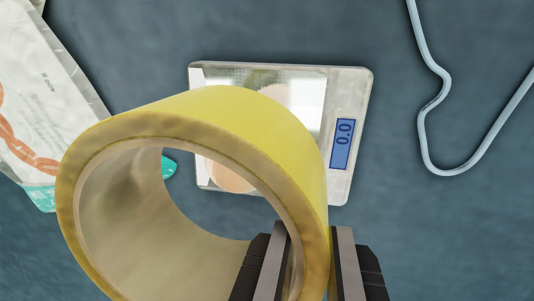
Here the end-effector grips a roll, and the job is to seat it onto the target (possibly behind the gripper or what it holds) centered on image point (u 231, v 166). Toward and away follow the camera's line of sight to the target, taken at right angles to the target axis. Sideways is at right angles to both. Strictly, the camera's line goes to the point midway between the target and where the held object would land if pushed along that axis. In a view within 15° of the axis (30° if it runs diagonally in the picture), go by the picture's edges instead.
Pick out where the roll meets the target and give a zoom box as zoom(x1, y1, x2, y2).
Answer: zoom(90, 20, 340, 270)
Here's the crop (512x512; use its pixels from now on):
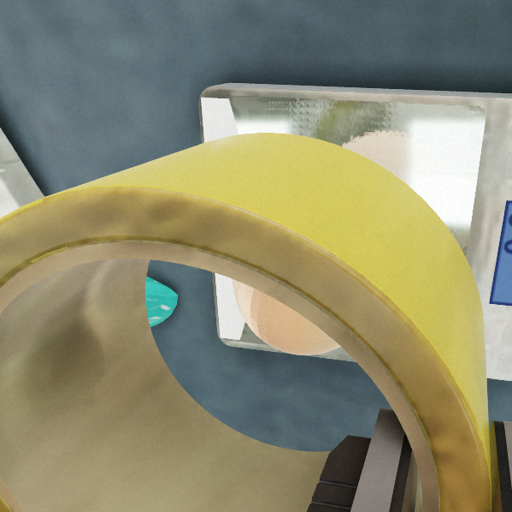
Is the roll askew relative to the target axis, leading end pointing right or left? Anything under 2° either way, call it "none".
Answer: none
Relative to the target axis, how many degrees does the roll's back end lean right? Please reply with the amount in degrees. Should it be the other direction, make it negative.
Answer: -1
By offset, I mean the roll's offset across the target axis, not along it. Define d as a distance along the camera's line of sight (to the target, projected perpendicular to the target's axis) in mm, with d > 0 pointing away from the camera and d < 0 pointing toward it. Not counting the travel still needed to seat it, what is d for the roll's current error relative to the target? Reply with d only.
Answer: 2.7
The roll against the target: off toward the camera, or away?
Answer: away
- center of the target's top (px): (290, 300)
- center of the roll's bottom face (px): (286, 329)
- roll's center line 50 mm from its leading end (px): (193, 468)
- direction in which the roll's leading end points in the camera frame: [0.19, -0.38, 0.90]
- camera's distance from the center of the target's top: 14.3 cm
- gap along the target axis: 8.5 mm
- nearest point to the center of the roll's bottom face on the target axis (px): (280, 315)
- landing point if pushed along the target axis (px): (295, 314)
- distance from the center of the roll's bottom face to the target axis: 4.3 mm
